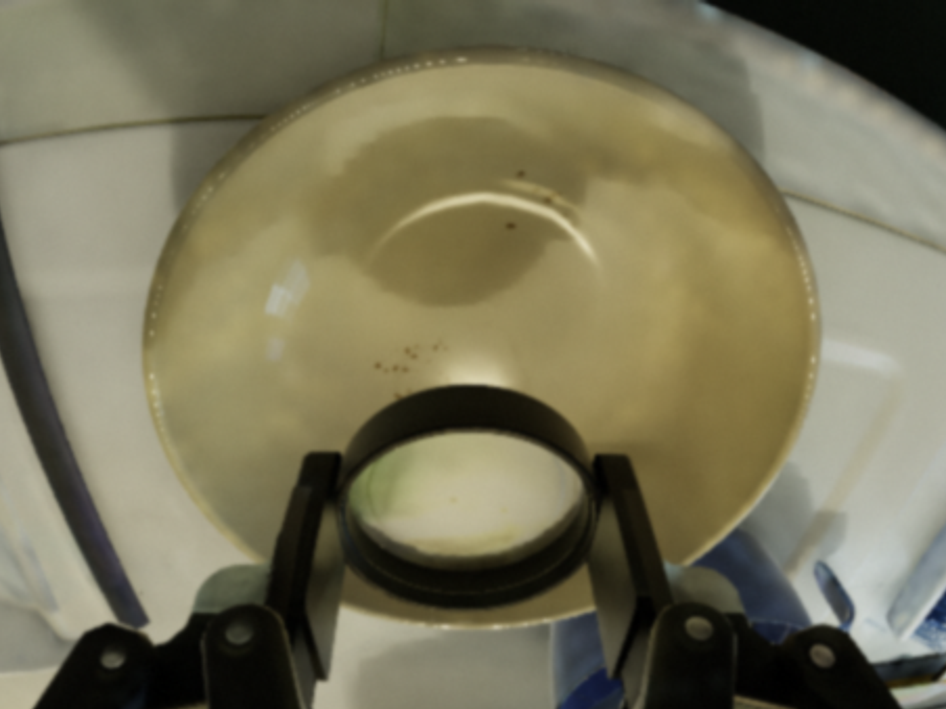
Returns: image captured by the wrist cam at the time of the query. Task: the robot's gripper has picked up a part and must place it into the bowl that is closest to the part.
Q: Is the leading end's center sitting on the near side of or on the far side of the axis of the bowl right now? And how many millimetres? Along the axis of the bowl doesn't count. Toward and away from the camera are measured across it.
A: far side, 7.6 mm

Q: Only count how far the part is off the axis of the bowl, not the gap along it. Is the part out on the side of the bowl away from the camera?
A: Yes

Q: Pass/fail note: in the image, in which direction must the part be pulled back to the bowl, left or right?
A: Right

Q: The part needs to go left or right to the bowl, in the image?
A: Right

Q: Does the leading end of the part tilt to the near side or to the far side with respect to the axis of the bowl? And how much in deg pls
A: near side, 1.5°

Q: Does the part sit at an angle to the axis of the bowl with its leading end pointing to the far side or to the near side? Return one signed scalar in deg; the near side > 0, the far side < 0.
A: 1.5
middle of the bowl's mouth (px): (490, 422)
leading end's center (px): (466, 486)
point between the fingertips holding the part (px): (466, 479)
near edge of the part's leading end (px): (456, 381)
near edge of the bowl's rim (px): (468, 62)
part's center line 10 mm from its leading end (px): (467, 524)
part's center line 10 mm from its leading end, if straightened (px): (467, 523)
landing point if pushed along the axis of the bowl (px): (464, 453)
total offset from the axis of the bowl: 9.5 mm
